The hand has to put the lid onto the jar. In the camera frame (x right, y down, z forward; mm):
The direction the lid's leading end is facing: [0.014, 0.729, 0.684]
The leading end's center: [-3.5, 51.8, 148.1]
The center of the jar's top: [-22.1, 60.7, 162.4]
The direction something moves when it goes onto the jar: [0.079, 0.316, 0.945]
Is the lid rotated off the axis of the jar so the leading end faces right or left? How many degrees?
left, 3 degrees

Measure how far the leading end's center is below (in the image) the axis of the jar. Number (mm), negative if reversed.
-4

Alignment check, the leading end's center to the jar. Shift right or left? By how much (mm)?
left, 20 mm

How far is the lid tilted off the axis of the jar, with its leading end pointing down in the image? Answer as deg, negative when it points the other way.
28
